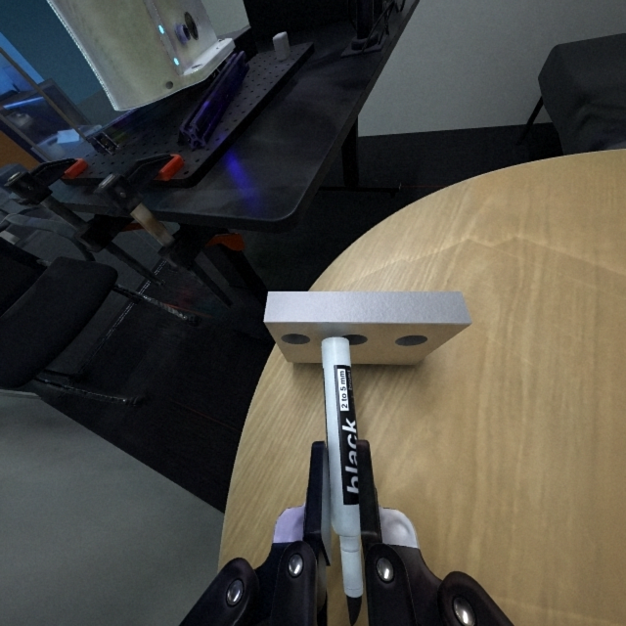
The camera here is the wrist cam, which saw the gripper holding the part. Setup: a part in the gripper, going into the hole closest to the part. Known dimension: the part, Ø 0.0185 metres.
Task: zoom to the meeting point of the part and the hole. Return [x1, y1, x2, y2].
[270, 280, 440, 450]
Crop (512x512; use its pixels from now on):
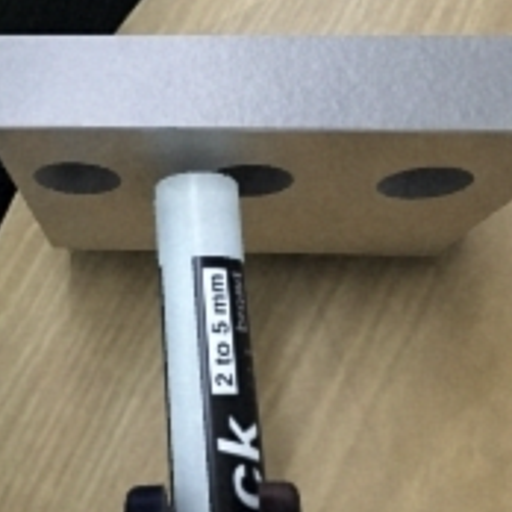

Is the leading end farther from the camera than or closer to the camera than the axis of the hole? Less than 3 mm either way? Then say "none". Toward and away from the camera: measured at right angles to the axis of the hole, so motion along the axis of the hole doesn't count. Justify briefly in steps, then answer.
Leading end at (195, 186), hole at (247, 181)
Gap along the axis ≈ 3.7 mm
Pushed straight in, it lands at (195, 171)
Its miss has a component of 11.3 px closer to the camera
Scale that way ≈ 1.6 px/mm
Offset = 11.3 / 1.6 = 7.1 mm
Final answer: Closer

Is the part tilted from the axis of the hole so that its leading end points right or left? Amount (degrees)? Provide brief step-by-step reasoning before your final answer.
Leading end at (195, 186)
50 mm back along its center line: (214, 441)
If it were straight, that would be at (199, 441)
The difference has a component of 15.3 px right
At about 5.43 px/mm, that's 15.3 / 5.43 = 2.8 mm
Its tail end leans asin(2.8 / 50) = 3° that way, so its leading end points left
Final answer: 3° left

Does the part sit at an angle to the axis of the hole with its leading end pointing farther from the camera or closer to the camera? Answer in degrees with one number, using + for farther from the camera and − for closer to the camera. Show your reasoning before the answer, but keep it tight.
If it were straight, the part would be seen about 70° from end-on
It's seen about 69° from end-on
Its tail end leans 70 - 69 = 1° closer to the camera, so its leading end points farther from the camera
Final answer: 1
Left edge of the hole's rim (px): (202, 182)
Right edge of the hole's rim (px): (293, 180)
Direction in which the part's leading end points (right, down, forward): [-0.02, -0.87, 0.48]
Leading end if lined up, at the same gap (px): (248, 196)
